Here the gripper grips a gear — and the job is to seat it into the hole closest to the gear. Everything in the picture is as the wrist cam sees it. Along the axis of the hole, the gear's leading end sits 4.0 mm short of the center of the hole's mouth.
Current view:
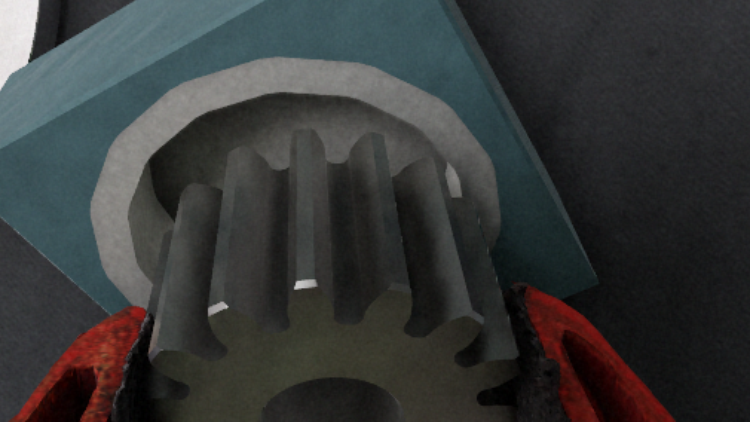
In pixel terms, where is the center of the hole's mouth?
[299, 234]

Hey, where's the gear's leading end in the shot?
[323, 256]

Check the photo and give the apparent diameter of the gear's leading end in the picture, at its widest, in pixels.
315

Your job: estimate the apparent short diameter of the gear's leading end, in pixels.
231

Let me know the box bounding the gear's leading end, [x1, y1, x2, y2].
[165, 126, 480, 359]

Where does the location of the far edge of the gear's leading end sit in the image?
[325, 360]

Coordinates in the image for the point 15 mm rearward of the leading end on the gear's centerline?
[327, 346]

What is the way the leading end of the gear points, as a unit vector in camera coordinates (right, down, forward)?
[-0.06, -0.54, 0.84]

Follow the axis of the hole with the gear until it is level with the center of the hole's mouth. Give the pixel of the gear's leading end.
[323, 235]

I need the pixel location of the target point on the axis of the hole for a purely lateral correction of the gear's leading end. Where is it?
[299, 255]

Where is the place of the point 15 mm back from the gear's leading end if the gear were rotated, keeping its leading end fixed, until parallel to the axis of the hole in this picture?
[327, 346]

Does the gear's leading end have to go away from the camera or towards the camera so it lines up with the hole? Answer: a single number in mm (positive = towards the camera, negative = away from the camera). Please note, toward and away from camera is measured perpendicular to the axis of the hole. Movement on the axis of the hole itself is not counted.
0

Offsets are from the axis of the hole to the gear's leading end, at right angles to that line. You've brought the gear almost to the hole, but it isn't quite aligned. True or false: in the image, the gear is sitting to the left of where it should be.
False
